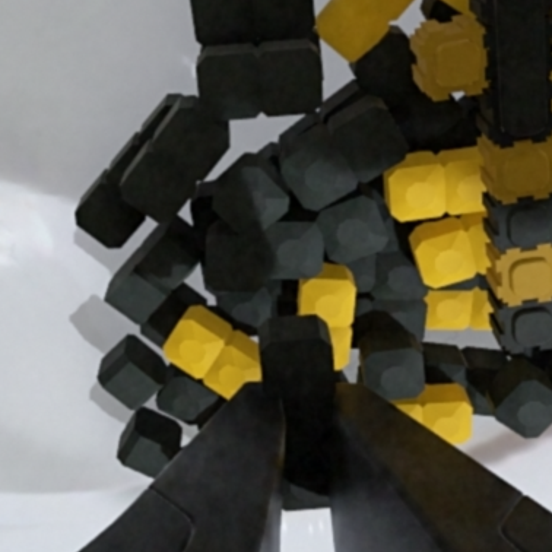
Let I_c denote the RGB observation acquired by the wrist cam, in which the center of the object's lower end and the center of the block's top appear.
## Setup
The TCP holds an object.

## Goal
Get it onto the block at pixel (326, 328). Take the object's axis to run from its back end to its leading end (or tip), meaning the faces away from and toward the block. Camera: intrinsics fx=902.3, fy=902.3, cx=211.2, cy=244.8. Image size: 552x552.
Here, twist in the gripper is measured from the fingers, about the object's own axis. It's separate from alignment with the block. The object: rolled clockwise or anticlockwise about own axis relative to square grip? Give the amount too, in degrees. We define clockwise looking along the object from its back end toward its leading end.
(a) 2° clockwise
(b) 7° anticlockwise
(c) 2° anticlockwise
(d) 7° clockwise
b
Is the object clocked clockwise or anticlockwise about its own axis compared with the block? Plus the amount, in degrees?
anticlockwise, 8°
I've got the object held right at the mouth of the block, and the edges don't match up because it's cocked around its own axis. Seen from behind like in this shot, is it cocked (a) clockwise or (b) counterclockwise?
b
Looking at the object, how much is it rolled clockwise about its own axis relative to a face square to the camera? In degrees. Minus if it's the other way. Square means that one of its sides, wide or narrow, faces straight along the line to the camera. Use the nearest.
3
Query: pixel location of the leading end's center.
(298, 399)
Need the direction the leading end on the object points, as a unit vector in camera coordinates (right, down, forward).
[0.02, -0.35, 0.94]
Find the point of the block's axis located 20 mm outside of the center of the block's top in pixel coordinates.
(341, 409)
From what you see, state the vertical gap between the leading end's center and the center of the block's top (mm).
16.9 mm
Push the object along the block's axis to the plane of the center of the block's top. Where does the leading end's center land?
(291, 333)
